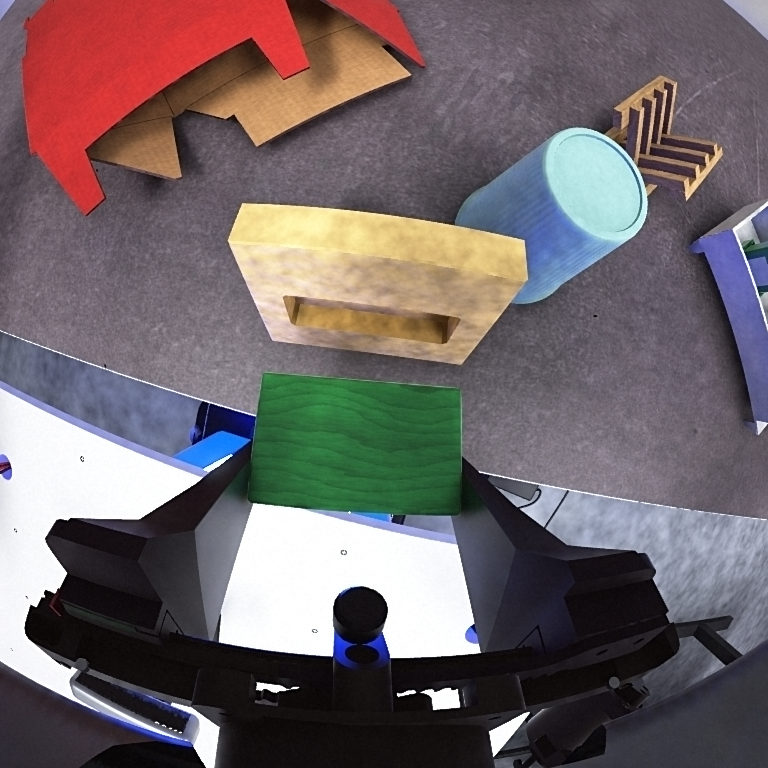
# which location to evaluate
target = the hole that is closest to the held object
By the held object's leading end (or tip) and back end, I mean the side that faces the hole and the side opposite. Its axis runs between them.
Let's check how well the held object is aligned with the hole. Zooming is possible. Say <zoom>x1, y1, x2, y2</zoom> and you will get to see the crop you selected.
<zoom>220, 170, 580, 530</zoom>
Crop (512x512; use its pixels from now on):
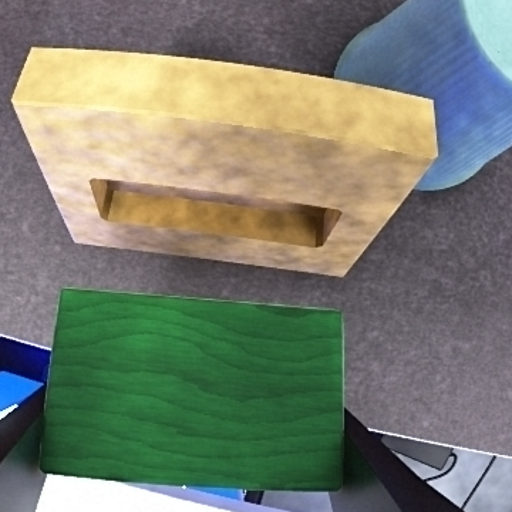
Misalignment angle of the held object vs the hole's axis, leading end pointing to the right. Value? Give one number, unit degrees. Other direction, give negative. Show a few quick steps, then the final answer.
Leading end at [200, 312]
30 mm back along its center line: [193, 424]
If it were straight, that would be at [186, 424]
The difference has a component of 6.7 px to the right
At about 3.91 px/mm, that's 6.7 / 3.91 = 1.7 mm
Its back end leans asin(1.7 / 30) = 3° that way, so its leading end points to the left
So: -3
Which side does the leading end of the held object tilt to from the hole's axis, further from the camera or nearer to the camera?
Further
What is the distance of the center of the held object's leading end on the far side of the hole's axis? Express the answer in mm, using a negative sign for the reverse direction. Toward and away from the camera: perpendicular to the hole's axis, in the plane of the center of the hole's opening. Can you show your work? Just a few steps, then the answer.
Leading end at [200, 312], hole at [213, 214]
Gap along the axis ≈ 34.0 mm
Pushed straight in, it lands at [215, 200]
Its miss has a component of 13.8 px nearer to the camera
Scale that way ≈ 1.51 px/mm
Offset = 13.8 / 1.51 = 9.1 mm
So: -9.1
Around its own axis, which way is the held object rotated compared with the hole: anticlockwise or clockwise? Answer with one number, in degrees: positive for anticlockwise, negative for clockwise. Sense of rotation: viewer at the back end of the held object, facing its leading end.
-2
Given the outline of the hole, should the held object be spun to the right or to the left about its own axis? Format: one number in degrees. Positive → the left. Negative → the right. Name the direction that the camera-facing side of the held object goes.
2
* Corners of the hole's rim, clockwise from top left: [87, 177], [344, 210], [321, 248], [101, 220]
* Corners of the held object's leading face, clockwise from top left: [59, 284], [344, 308], [317, 335], [75, 316]
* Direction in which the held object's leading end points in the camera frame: [0.05, -0.94, 0.33]
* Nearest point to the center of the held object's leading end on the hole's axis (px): [199, 321]
